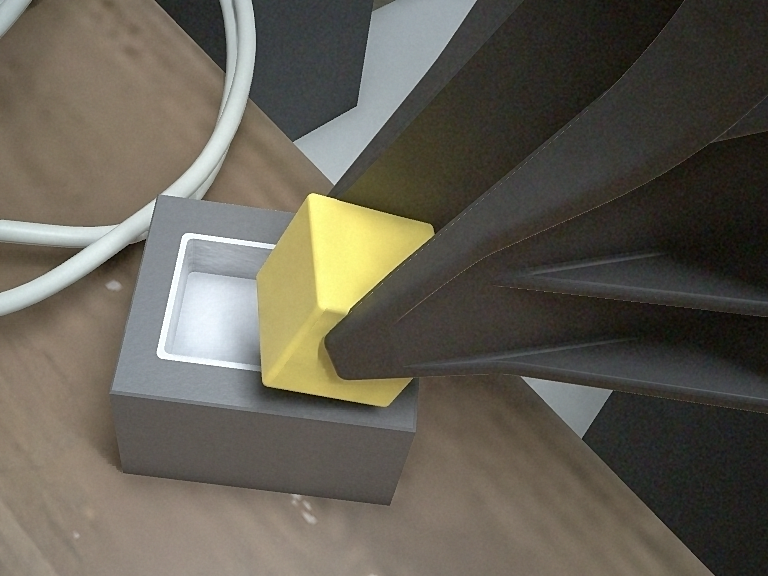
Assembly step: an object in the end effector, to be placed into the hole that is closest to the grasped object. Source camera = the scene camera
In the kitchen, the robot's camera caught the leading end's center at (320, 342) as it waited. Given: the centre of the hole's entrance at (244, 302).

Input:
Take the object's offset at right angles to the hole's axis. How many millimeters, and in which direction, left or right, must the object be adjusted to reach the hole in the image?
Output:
15 mm, left
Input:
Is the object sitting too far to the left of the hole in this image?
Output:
No
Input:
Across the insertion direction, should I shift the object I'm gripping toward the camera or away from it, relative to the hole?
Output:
I should shift it away from the camera.
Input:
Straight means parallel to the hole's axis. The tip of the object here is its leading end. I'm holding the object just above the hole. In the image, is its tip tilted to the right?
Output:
No
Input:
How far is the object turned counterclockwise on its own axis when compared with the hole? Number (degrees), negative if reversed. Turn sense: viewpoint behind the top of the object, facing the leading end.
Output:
9
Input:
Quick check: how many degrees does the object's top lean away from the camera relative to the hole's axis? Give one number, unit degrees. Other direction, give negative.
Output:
8
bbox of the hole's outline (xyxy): [162, 237, 320, 371]
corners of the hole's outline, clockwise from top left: (188, 237), (320, 255), (305, 371), (162, 353)
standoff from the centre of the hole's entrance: 8 mm
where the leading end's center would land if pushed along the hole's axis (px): (316, 361)
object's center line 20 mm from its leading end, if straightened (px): (329, 283)
